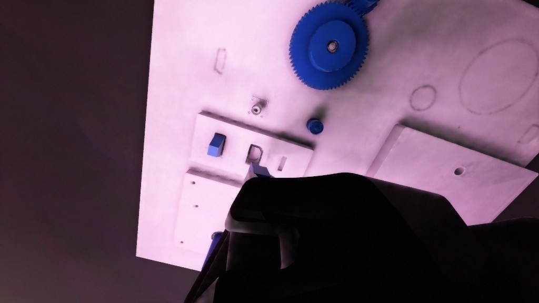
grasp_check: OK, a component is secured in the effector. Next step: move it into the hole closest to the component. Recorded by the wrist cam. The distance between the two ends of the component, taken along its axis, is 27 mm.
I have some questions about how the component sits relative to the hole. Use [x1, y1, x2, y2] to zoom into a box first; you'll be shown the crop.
[200, 120, 300, 220]
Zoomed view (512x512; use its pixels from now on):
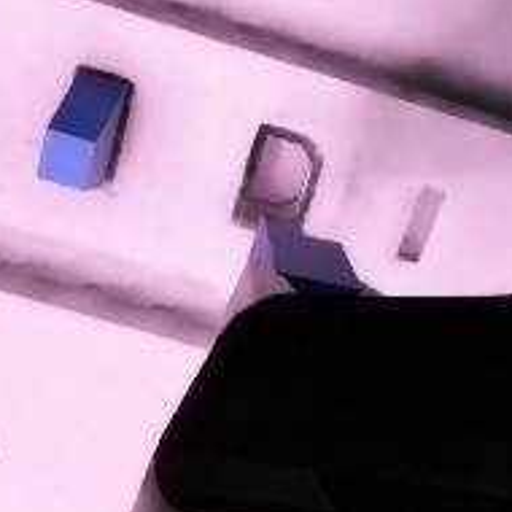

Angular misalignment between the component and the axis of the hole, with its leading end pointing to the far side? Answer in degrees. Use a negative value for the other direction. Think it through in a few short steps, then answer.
Leading end at (274, 267)
10 mm back along its center line: (282, 295)
If it were straight, that would be at (267, 299)
The difference has a component of 5.9 px to the near side
At about 5.88 px/mm, that's 5.9 / 5.88 = 1.0 mm
Its tail end leans asin(1.0 / 10) = 6° that way, so its leading end points to the far side
Answer: 6

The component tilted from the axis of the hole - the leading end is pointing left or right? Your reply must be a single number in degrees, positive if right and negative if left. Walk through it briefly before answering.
Leading end at (274, 267)
10 mm back along its center line: (282, 295)
If it were straight, that would be at (267, 299)
The difference has a component of 13.9 px right
At about 6.74 px/mm, that's 13.9 / 6.74 = 2.1 mm
Its tail end leans asin(2.1 / 10) = 12° that way, so its leading end points left
Answer: -12

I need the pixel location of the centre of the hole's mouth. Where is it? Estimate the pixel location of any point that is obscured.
(279, 184)

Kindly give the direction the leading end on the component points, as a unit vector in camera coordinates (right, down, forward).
[-0.21, -0.31, 0.93]

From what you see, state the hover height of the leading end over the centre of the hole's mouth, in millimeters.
35.4

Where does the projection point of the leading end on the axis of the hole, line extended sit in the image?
(257, 271)

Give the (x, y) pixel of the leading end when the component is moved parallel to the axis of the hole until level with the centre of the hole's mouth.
(292, 181)
